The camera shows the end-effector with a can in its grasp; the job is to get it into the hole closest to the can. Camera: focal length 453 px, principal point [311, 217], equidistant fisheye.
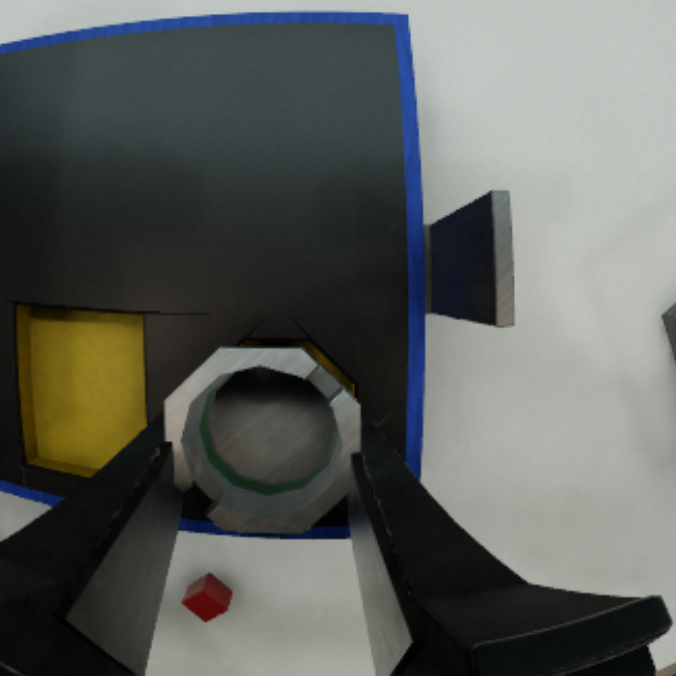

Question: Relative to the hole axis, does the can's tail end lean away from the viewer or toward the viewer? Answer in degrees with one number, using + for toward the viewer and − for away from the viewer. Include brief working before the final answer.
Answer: Leading end at [272, 421]
30 mm back along its center line: [260, 445]
If it were straight, that would be at [260, 461]
The difference has a component of 15.3 px toward the viewer
At about 4.27 px/mm, that's 15.3 / 4.27 = 3.6 mm
Its tail end leans asin(3.6 / 30) = 7° that way, so its leading end points away from the viewer
So: 7
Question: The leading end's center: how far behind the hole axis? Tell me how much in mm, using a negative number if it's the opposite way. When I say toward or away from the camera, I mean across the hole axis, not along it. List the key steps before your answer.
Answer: Leading end at [272, 421], hole at [276, 416]
Gap along the axis ≈ 6.0 mm
Pushed straight in, it lands at [274, 415]
Its miss has a component of 0.1 px toward the viewer
Scale that way ≈ 3.27 px/mm
Offset = 0.1 / 3.27 = 0.0 mm
So: 0.0
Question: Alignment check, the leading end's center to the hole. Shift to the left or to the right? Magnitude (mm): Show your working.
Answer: Leading end at [272, 421], hole at [276, 416]
Gap along the axis ≈ 6.0 mm
Pushed straight in, it lands at [274, 415]
Its miss has a component of 2.4 px to the left
Scale that way ≈ 3.53 px/mm
Offset = 2.4 / 3.53 = 0.7 mm
So: 0.7 mm right
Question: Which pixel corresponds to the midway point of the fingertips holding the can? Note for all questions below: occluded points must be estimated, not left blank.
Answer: [268, 424]
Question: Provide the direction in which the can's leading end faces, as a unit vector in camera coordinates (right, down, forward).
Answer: [0.00, 0.27, 0.96]
